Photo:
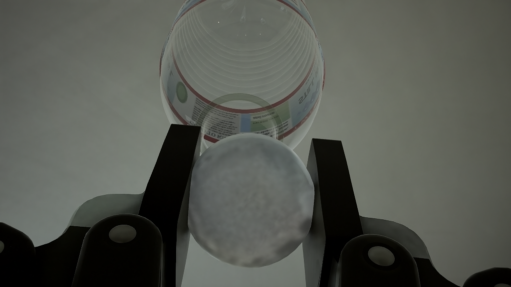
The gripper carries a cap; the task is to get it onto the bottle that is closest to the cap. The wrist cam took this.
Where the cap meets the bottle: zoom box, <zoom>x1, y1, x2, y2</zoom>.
<zoom>130, 7, 410, 287</zoom>
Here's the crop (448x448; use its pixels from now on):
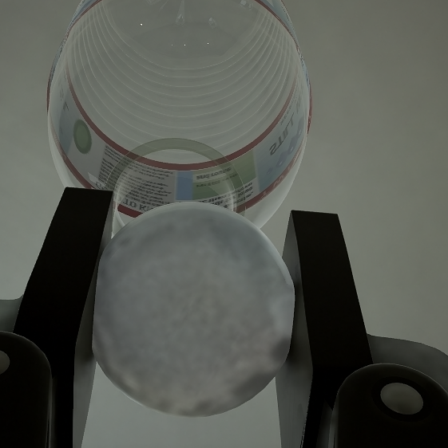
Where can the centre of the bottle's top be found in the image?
(173, 230)
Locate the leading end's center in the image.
(190, 301)
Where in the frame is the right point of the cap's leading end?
(289, 304)
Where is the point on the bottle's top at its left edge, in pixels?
(111, 228)
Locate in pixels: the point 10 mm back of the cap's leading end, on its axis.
(191, 315)
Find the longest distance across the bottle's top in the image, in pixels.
122 px
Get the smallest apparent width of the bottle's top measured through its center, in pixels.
104 px
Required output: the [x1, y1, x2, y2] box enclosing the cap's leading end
[89, 201, 289, 398]
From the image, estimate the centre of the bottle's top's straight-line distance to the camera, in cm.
15.7 cm
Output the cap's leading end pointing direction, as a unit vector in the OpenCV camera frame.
[-0.03, -0.09, 1.00]
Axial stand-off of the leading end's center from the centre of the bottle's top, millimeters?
36.2 mm
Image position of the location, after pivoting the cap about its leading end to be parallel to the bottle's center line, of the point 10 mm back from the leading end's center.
(189, 344)
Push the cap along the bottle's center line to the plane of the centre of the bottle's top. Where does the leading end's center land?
(192, 185)
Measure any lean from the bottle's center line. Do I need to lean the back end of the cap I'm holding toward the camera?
No.
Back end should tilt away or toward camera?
away
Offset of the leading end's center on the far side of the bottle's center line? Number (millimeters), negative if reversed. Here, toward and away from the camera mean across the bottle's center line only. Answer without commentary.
-9.5
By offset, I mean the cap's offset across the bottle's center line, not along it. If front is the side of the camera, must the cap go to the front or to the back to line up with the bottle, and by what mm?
To the back, 9.5 mm.
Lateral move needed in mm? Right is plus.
-3.2 mm
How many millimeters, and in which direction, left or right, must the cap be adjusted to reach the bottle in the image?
3.2 mm, left
